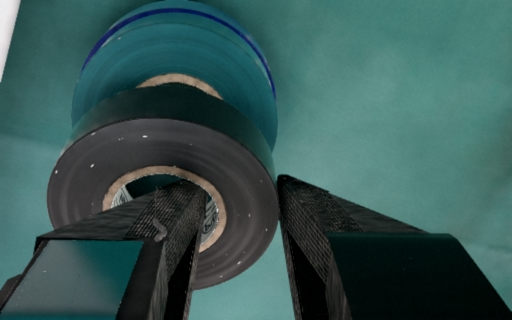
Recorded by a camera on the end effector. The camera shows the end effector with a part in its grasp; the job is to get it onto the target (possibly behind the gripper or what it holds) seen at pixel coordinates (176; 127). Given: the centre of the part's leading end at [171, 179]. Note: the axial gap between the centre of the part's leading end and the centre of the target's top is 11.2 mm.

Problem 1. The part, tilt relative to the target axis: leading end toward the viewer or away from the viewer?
toward

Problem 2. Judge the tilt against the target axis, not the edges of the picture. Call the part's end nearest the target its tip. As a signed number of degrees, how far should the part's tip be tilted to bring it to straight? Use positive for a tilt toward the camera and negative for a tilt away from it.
-9°

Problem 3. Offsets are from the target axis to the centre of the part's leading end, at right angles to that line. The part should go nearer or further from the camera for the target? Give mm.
Nearer, 14.2 mm.

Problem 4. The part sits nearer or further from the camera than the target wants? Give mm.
Further, 14.2 mm.
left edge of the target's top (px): [70, 106]
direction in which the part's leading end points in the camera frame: [-0.04, -0.57, 0.82]
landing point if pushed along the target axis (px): [173, 164]
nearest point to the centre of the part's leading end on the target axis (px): [173, 140]
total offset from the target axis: 14.3 mm
